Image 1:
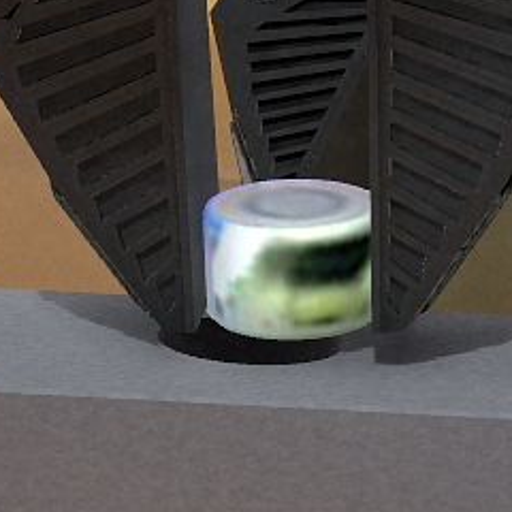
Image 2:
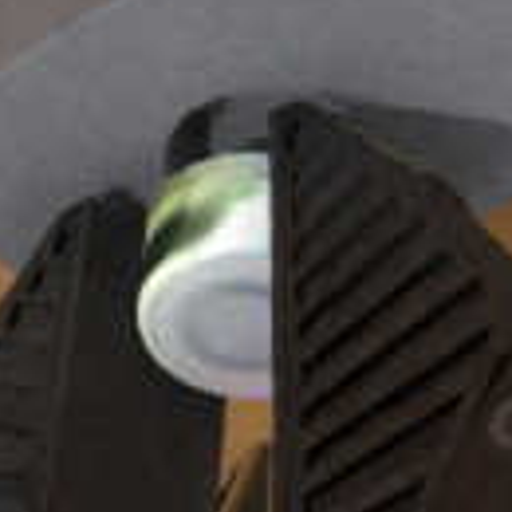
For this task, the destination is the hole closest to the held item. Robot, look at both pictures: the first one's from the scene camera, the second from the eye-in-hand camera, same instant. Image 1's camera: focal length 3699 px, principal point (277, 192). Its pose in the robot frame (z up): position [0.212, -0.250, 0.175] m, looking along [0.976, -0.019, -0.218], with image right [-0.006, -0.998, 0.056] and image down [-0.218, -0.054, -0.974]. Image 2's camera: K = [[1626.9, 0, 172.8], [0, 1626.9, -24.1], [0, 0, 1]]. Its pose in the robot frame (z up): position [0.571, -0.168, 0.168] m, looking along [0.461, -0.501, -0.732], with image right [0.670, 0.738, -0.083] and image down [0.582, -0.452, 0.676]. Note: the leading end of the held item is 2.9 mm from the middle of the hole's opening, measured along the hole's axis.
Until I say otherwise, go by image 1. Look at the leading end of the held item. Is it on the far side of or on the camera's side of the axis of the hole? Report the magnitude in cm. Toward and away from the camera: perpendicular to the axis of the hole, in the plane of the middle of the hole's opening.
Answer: Far side, 0.36 cm
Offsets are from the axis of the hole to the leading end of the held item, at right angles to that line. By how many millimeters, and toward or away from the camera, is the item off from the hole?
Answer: 3.6 mm away from the camera.
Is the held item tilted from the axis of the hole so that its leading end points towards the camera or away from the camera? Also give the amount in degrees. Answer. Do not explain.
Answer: Away, 4 degrees
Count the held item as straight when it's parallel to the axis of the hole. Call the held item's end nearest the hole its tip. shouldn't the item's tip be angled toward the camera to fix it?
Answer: yes
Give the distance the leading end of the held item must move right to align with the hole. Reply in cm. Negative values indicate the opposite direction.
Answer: -0.56
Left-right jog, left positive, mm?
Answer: 5.6 mm
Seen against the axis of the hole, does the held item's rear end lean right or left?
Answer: Left
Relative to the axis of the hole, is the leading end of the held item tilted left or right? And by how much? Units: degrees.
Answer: Right, 5 degrees
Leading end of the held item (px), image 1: (295, 313)
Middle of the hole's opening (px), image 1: (250, 340)
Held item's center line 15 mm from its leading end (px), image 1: (292, 202)
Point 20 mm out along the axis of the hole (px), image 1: (258, 187)
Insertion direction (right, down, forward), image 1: [-0.06, 0.97, 0.22]
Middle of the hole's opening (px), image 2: (275, 165)
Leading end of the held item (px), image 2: (254, 223)
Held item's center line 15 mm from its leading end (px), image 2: (249, 329)
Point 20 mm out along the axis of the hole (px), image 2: (267, 320)
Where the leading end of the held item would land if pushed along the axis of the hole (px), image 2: (255, 202)
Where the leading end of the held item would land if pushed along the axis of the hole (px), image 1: (294, 335)
